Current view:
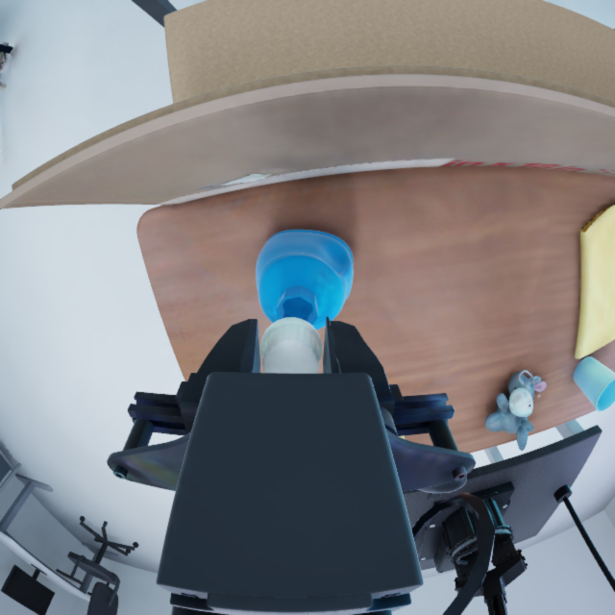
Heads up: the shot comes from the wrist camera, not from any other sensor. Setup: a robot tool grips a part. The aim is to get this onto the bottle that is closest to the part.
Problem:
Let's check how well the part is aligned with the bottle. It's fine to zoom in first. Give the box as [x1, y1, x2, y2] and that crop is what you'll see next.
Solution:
[200, 270, 370, 440]
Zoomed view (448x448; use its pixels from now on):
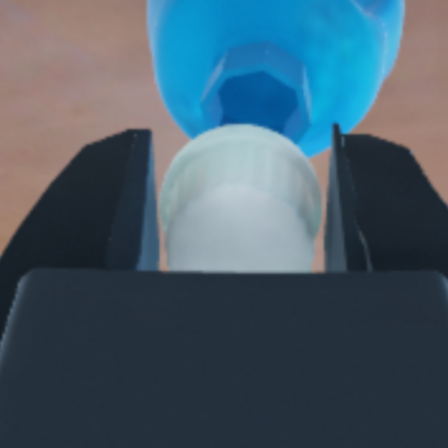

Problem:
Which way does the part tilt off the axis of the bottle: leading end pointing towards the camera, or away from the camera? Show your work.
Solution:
Leading end at [241, 199]
20 mm back along its center line: [239, 244]
If it were straight, that would be at [229, 267]
The difference has a component of 22.8 px towards the camera
At about 5.82 px/mm, that's 22.8 / 5.82 = 3.9 mm
Its tail end leans asin(3.9 / 20) = 11° that way, so its leading end points away from the camera
=> away

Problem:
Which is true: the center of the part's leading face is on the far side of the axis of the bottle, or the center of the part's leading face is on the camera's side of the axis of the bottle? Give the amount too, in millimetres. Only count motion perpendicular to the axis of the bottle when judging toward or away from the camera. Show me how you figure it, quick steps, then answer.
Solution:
Leading end at [241, 199], bottle at [255, 115]
Gap along the axis ≈ 20.1 mm
Pushed straight on, it lands at [249, 145]
Its miss has a component of 30.8 px away from the camera
Scale that way ≈ 4.92 px/mm
Offset = 30.8 / 4.92 = 6.3 mm
=> 6.3 mm to the far side

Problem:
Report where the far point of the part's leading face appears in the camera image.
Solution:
[230, 270]

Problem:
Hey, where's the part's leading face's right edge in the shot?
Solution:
[318, 210]

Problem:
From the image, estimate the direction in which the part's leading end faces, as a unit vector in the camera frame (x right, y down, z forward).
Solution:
[-0.04, -0.20, 0.98]
